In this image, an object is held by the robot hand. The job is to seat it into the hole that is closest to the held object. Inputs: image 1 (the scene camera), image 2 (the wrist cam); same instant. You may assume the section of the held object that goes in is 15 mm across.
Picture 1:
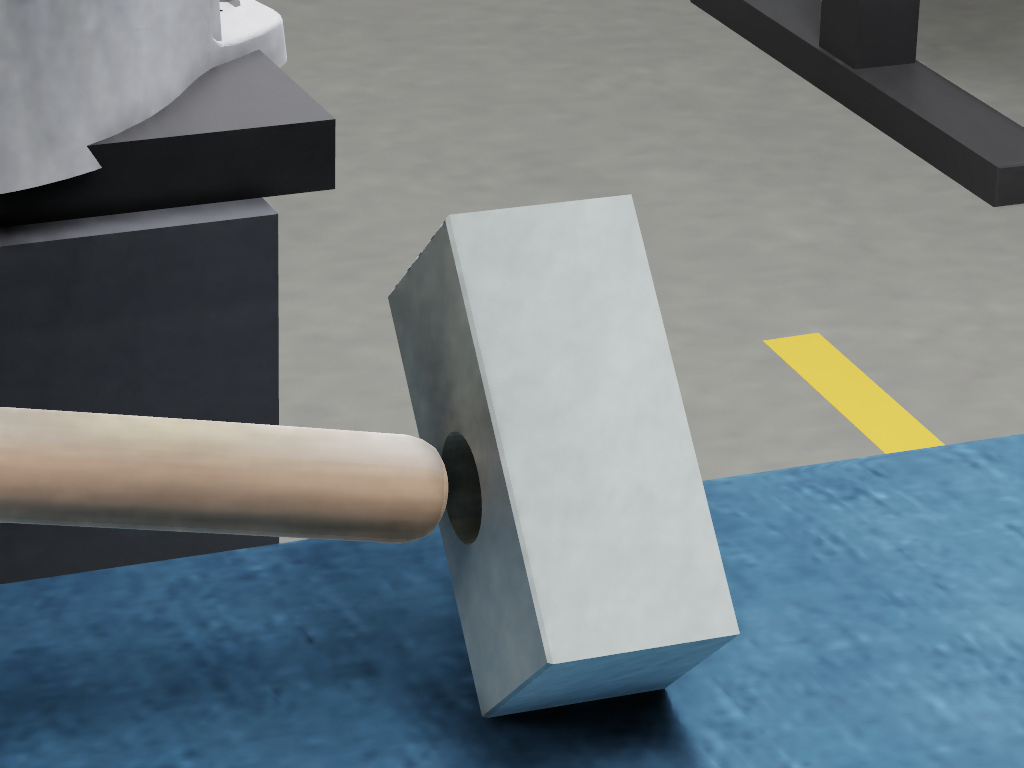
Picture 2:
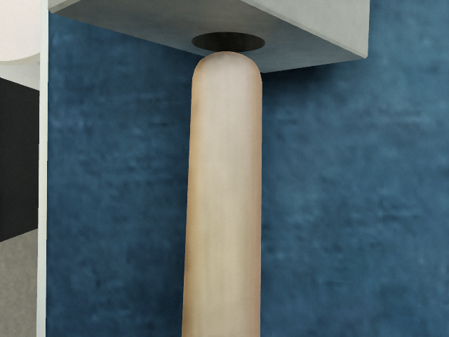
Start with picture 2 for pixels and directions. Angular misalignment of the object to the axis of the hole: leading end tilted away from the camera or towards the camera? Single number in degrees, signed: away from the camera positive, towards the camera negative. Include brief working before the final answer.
If it were straight, the object would be seen about 77° from end-on
It's seen about 65° from end-on
Its back end leans 77 - 65 = 12° towards the camera, so its leading end points away from the camera
Answer: 12
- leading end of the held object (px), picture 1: (436, 491)
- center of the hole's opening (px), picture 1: (461, 488)
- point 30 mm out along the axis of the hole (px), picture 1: (250, 517)
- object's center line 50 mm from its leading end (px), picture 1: (82, 470)
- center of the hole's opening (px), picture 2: (228, 43)
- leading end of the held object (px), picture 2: (227, 59)
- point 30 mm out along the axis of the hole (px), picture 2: (224, 183)
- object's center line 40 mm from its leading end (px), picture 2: (219, 250)
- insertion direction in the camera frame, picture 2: [0.03, -1.00, -0.03]
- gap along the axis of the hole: 3.5 mm
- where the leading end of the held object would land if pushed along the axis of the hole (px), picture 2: (228, 43)
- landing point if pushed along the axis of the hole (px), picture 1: (461, 487)
